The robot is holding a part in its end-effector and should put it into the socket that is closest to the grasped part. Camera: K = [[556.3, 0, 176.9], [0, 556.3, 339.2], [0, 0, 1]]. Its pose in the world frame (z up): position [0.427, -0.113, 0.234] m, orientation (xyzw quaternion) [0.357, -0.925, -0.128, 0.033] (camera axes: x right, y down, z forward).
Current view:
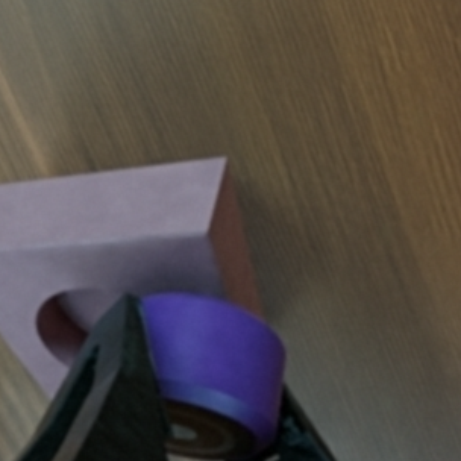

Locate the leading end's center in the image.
(200,336)

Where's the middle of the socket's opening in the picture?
(114,344)

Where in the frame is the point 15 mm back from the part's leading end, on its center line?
(188,387)

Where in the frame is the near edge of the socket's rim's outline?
(123,293)

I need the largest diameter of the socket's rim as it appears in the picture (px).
164

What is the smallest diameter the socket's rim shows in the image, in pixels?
92

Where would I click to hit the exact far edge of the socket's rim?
(106,385)

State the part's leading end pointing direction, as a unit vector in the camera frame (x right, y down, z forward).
[0.21, -0.86, 0.47]

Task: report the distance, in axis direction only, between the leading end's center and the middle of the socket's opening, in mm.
3.2

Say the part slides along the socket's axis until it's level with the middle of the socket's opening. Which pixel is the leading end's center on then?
(202,327)

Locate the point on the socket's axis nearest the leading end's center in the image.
(111,353)

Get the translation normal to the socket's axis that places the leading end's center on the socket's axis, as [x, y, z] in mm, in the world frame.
[13.4, 23.6, -12.5]

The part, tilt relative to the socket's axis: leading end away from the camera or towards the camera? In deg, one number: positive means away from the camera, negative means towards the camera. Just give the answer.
-9

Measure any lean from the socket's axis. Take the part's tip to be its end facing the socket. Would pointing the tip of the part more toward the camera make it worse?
Yes

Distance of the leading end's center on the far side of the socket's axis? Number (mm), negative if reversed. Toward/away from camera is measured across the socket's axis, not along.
-19.8

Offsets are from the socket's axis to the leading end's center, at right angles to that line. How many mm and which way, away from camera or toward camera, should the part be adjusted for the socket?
19.8 mm away from the camera.

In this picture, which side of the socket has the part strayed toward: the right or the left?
It has strayed toward the right.

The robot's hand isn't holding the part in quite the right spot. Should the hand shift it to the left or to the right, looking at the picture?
It should shift it to the left.

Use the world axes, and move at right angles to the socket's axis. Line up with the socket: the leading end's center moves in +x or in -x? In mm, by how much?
13.4 mm +x

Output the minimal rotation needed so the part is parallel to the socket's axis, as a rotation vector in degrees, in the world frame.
[7, 4, -1]
